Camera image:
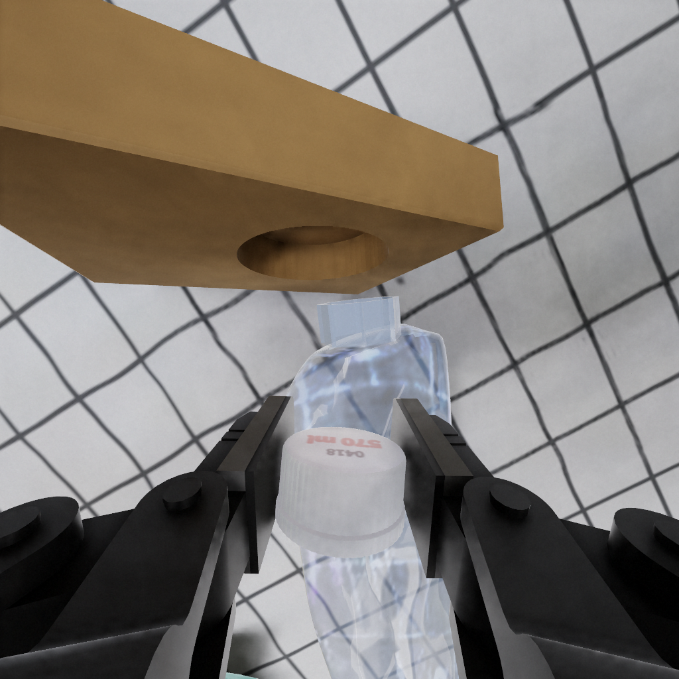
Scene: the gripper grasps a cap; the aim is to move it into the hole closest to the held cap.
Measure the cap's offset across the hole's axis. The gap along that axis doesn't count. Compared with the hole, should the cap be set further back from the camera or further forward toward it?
Further forward
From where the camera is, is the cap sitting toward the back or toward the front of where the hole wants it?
back
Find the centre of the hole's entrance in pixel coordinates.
(314, 260)
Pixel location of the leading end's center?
(344, 443)
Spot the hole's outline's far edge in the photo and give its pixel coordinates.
(318, 279)
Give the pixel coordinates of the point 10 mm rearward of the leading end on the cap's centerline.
(341, 483)
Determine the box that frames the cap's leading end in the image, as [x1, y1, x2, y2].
[283, 425, 406, 472]
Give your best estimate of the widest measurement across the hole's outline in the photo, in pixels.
151 px
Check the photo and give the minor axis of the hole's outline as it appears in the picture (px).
54 px
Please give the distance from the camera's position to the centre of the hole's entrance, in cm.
6.1 cm
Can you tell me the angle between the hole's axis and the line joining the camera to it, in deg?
71°
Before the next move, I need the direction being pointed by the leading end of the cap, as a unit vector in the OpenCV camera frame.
[0.08, -1.00, 0.03]
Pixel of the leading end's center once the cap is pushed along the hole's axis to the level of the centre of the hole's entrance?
(335, 274)
